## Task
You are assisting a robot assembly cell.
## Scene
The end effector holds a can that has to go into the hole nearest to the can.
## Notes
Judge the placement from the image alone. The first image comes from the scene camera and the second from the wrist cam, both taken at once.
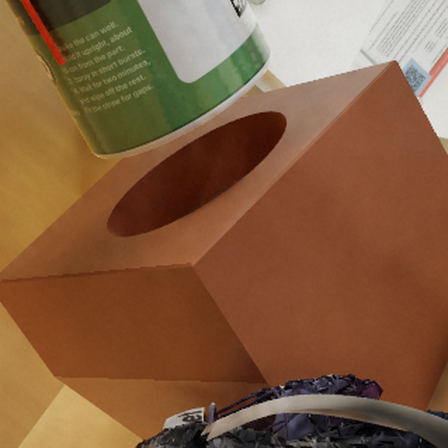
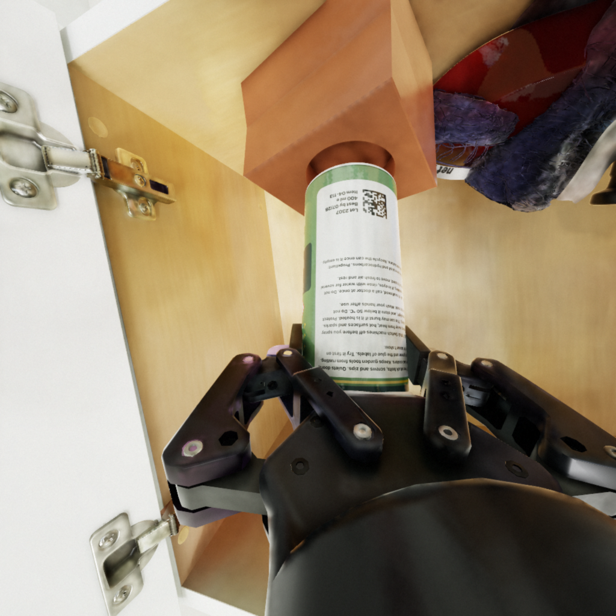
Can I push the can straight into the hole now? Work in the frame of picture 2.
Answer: Not yet. Tilt the can's back end 3° to the far side, pivoting on its leading end. Shift the can 8 mm to the far side. Then push it straight in.
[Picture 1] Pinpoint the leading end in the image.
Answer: (182, 106)
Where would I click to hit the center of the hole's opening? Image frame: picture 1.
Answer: (194, 173)
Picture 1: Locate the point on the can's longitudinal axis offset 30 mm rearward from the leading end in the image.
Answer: (138, 23)
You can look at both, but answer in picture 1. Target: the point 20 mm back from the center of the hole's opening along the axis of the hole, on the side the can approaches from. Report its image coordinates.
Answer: (162, 122)
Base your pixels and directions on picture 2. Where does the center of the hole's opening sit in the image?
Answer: (349, 177)
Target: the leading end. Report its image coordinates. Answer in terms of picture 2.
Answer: (349, 195)
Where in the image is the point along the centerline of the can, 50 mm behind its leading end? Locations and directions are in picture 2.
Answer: (350, 259)
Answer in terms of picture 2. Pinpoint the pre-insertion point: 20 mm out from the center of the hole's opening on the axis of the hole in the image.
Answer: (348, 200)
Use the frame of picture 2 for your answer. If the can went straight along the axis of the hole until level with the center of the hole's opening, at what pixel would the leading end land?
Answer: (349, 169)
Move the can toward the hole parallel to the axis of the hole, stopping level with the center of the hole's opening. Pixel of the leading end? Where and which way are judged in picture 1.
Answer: (215, 159)
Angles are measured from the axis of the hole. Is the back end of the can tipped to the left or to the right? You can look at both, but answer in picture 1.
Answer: right
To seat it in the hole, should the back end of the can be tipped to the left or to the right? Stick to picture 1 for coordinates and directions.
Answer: left
